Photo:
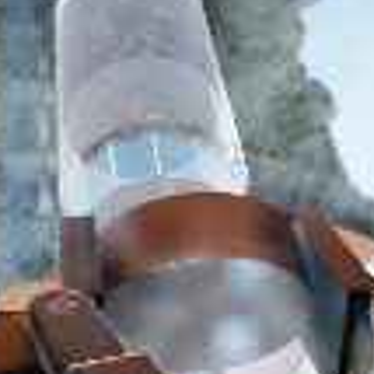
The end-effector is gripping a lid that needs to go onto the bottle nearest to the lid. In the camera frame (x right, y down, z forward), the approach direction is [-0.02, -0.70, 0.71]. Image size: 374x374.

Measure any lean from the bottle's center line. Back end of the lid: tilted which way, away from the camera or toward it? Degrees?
Away from the camera, 7°

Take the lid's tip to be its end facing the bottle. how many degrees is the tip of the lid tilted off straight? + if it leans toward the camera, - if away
+7°

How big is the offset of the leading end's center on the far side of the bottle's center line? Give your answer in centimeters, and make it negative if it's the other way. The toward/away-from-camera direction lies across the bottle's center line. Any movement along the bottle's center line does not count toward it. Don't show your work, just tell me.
-0.20

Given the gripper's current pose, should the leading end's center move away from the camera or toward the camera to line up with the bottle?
away

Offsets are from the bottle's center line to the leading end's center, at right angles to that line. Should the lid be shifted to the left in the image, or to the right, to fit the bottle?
It should be shifted to the left.

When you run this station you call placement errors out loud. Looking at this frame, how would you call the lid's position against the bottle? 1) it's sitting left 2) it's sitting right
2

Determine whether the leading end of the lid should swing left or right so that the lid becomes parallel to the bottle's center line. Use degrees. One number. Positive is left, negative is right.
1

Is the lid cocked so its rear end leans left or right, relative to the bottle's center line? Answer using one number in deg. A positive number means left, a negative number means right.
1
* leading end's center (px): (191,256)
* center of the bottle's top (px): (158,234)
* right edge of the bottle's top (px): (245,221)
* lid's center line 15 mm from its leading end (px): (200,321)
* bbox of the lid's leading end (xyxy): [86, 189, 299, 312]
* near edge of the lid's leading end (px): (181,190)
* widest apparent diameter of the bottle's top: 172 px
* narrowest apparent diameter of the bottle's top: 117 px
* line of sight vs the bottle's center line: 47 deg
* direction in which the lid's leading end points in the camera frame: [-0.02, -0.78, 0.63]
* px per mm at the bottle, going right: 4.7
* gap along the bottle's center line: 0.92 cm
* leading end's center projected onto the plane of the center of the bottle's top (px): (185,224)
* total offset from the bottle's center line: 0.62 cm
